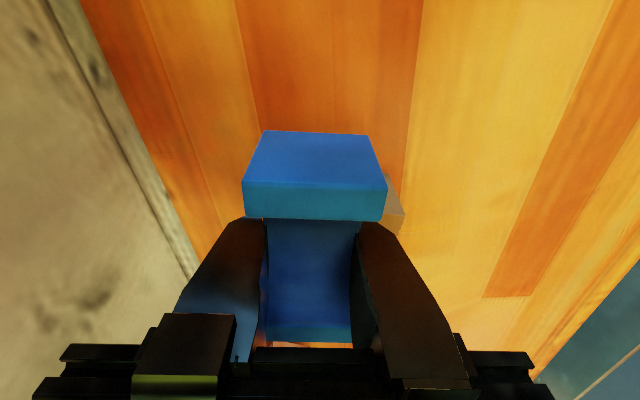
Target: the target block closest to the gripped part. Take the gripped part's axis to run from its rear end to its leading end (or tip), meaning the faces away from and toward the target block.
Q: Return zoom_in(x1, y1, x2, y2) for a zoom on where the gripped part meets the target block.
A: zoom_in(150, 50, 460, 360)
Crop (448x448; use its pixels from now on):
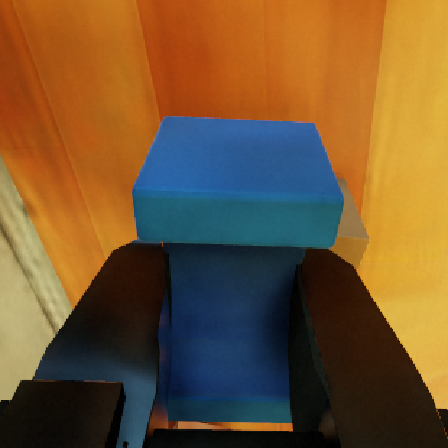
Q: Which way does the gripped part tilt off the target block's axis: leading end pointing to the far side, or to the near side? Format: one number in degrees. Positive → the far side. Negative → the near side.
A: 1
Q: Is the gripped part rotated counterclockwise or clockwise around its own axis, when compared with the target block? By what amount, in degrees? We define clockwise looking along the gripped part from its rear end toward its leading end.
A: 5° counterclockwise
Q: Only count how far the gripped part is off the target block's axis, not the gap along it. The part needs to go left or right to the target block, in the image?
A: Right
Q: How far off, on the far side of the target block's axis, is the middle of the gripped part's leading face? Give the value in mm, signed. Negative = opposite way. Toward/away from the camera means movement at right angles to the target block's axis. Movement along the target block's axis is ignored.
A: -16.1
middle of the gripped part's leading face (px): (234, 239)
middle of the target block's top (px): (300, 276)
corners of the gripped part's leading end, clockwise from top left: (163, 113), (316, 120), (283, 325), (177, 322)
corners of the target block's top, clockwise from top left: (254, 225), (372, 238), (338, 319), (237, 309)
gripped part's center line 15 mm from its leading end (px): (233, 284)
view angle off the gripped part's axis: 38°
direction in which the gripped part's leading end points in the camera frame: [-0.01, -0.57, 0.83]
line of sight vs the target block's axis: 44°
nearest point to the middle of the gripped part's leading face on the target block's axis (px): (301, 284)
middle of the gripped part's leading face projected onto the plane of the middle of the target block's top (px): (235, 232)
